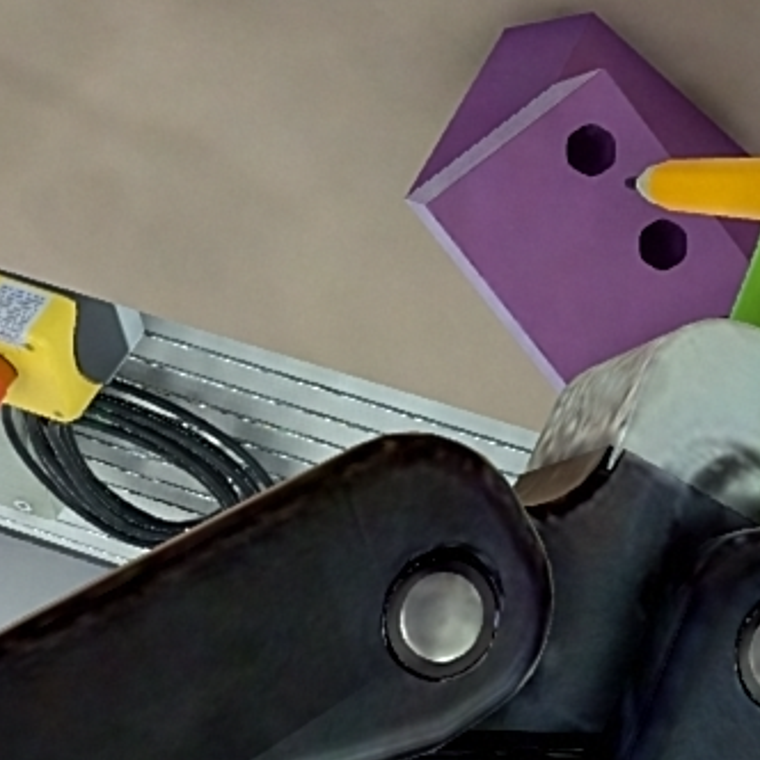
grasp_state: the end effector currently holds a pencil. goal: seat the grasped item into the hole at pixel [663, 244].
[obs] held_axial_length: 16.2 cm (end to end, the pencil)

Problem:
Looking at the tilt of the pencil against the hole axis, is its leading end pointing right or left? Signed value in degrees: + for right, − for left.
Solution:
-1.3
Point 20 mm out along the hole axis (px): x=694, y=251
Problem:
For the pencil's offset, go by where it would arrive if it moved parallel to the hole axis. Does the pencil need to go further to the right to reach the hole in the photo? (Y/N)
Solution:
Y
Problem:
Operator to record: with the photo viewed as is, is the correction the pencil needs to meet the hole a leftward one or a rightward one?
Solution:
Rightward
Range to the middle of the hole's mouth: 23.5 cm
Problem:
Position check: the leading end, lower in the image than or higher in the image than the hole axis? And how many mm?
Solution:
10.7 mm higher
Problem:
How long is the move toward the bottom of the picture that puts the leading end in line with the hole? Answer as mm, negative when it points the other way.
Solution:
+10.7
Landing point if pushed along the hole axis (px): x=619, y=182
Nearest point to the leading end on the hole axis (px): x=673, y=247
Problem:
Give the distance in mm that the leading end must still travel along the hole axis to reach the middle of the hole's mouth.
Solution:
Can't tell exactly when looking along the axis: roughly 0 to 23 mm. A side view would help.
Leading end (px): x=628, y=183
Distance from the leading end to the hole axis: 13.2 mm
